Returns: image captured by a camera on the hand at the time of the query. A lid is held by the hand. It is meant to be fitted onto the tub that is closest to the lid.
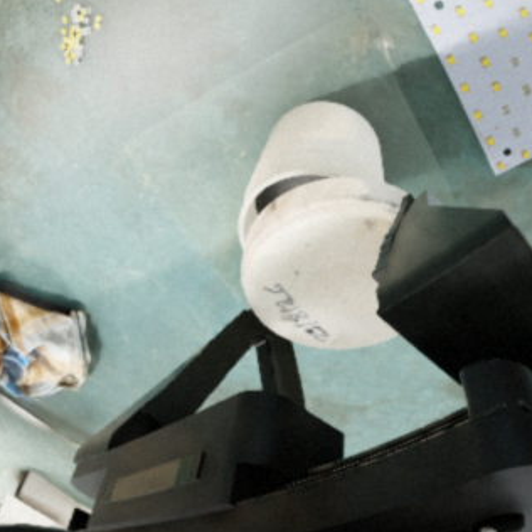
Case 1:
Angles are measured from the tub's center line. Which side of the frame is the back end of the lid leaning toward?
Right
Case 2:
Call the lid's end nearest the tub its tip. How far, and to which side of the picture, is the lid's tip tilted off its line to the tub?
6° to the left
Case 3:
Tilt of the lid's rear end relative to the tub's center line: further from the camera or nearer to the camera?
Further
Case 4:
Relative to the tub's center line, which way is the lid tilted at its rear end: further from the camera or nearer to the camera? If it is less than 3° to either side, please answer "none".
Further
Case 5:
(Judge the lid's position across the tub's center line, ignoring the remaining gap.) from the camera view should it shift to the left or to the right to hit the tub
to the left
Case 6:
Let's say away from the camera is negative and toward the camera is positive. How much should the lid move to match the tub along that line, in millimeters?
-4.0 mm
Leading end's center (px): [342, 256]
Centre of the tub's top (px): [311, 236]
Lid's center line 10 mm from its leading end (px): [344, 278]
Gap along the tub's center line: 15.2 mm
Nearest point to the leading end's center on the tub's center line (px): [308, 263]
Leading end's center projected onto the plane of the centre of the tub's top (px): [343, 230]
